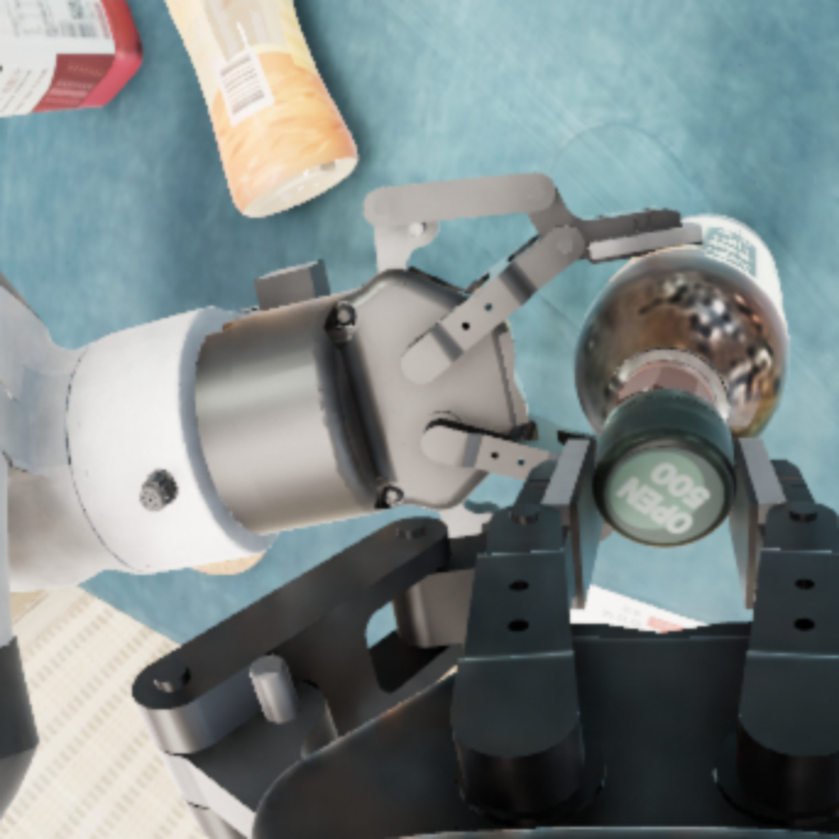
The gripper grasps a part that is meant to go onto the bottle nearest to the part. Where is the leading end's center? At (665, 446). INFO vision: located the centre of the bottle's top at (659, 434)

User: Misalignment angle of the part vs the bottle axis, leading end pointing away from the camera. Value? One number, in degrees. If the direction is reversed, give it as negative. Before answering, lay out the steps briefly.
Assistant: If it were straight, the part would be seen about 24° from end-on
It's seen about 32° from end-on
Its tail end leans 32 - 24 = 8° away from the camera, so its leading end points towards the camera
=> -8

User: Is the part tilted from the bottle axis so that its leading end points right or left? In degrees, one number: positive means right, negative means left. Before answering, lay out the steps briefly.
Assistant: Leading end at (665, 446)
10 mm back along its center line: (665, 471)
If it were straight, that would be at (660, 465)
The difference has a component of 6.5 px right
At about 4.74 px/mm, that's 6.5 / 4.74 = 1.4 mm
Its tail end leans asin(1.4 / 10) = 8° that way, so its leading end points left
=> -8

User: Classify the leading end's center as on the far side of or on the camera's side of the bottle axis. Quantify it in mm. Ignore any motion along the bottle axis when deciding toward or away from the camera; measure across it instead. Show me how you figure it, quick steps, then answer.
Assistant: Leading end at (665, 446), bottle at (659, 434)
Gap along the axis ≈ 7.0 mm
Pushed straight on, it lands at (668, 434)
Its miss has a component of 2.8 px towards the camera
Scale that way ≈ 3.95 px/mm
Offset = 2.8 / 3.95 = 0.7 mm
=> Camera's side, 0.7 mm
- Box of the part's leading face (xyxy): [599, 387, 731, 499]
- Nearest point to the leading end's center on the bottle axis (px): (655, 446)
